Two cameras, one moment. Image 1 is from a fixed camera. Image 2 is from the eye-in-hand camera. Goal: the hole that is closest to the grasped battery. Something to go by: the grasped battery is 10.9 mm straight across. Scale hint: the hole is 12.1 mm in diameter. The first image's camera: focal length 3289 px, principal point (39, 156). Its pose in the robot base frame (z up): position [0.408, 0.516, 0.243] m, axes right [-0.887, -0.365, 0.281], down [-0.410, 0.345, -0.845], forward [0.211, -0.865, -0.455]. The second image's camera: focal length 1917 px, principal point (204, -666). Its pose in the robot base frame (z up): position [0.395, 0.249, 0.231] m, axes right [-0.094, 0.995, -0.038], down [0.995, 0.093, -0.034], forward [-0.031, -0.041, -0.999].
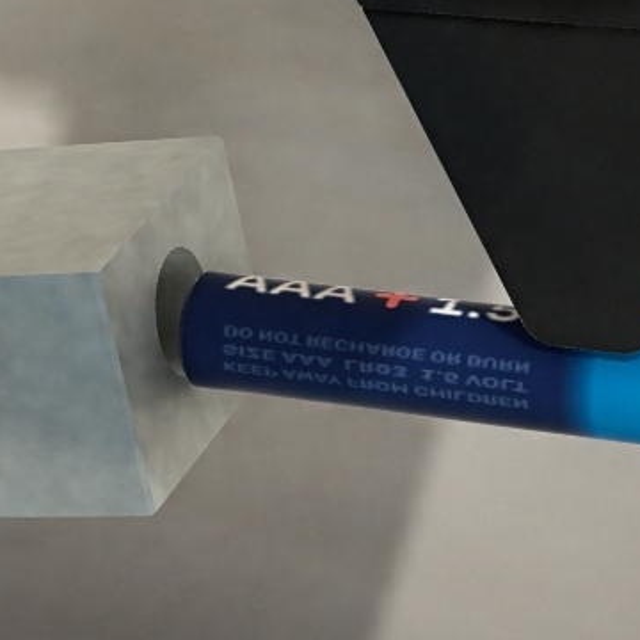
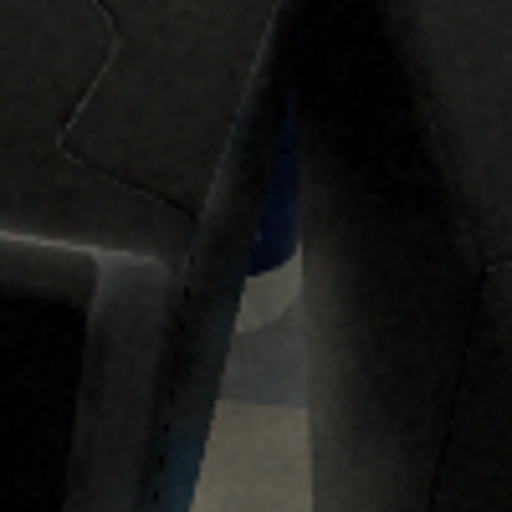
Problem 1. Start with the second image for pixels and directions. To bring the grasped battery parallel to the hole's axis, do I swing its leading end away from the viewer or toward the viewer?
Away
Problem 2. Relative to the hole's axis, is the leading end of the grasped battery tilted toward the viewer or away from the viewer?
Toward
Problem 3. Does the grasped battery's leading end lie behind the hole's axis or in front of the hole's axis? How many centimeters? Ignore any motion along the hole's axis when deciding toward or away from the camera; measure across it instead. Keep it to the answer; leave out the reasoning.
0.2 cm behind
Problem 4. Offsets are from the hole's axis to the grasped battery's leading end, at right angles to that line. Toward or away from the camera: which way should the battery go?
Toward the camera
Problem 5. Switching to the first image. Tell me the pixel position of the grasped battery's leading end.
(197, 328)
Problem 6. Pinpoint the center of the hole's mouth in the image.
(183, 311)
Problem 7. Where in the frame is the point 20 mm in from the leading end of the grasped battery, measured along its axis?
(401, 353)
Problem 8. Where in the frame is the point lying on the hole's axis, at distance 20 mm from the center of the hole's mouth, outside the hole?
(383, 303)
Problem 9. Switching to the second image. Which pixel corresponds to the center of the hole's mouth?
(218, 252)
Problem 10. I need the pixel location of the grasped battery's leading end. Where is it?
(227, 222)
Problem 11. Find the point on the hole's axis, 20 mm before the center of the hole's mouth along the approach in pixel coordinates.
(254, 57)
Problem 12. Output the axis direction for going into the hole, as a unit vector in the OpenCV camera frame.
[-0.12, 0.87, 0.48]
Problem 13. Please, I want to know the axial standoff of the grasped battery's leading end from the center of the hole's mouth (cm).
0.1
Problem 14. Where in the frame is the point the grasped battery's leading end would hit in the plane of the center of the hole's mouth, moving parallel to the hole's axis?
(225, 234)
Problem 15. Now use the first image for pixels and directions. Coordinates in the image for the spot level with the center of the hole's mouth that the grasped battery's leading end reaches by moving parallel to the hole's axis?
(184, 328)
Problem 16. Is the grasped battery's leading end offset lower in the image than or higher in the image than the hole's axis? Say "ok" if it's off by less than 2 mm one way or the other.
ok
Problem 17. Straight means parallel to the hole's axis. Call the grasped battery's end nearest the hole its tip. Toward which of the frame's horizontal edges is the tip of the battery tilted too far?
Toward the top edge
